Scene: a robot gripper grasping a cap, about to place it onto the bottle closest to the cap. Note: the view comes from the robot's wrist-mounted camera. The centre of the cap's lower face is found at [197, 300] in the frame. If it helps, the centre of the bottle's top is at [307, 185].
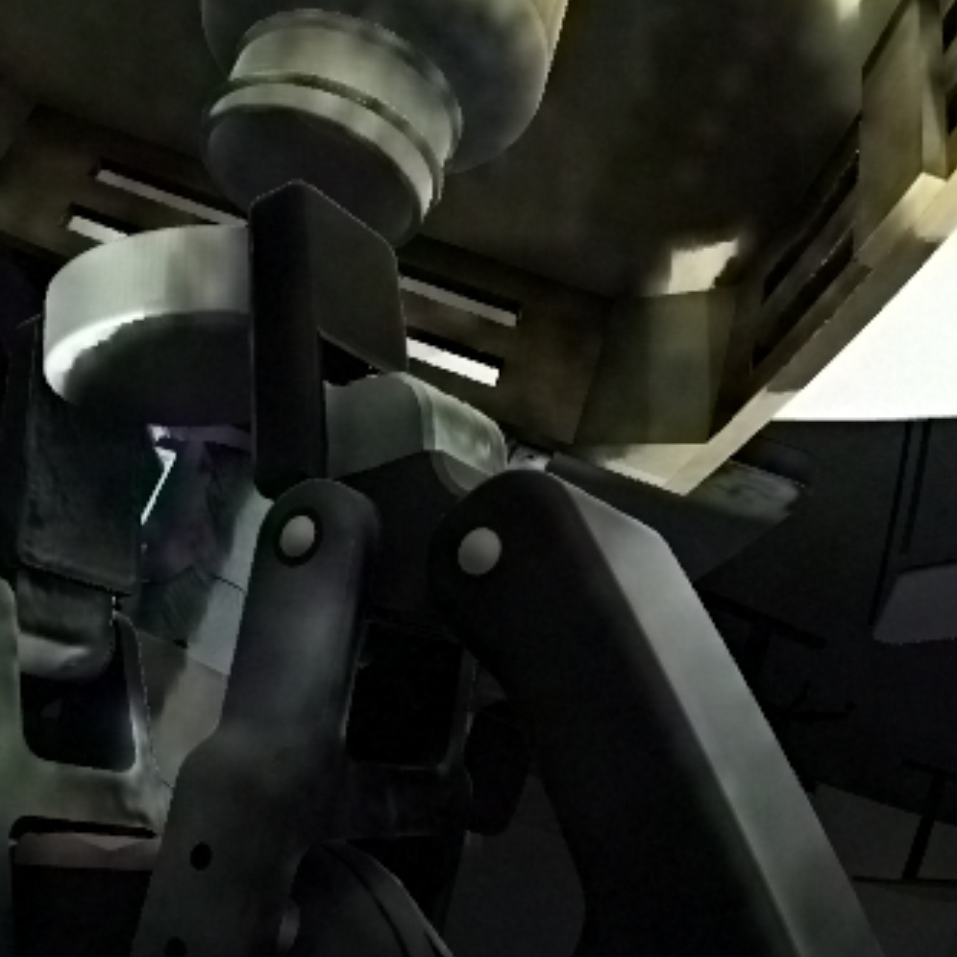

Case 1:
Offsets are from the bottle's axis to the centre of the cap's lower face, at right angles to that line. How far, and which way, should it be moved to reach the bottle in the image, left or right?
6.9 mm right
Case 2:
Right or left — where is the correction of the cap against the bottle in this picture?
Right
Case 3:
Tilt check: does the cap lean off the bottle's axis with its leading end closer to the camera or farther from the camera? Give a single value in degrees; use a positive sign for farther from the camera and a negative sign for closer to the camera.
5.4
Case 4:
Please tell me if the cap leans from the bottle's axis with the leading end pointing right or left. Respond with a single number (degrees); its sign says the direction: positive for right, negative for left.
-26.0
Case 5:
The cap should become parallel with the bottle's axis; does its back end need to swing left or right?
left
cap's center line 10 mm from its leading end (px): [199, 369]
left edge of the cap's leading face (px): [46, 291]
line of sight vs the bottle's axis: 58.7 degrees
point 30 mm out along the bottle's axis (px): [223, 362]
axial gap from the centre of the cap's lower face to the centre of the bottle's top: 23.8 mm
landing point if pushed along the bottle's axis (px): [265, 164]
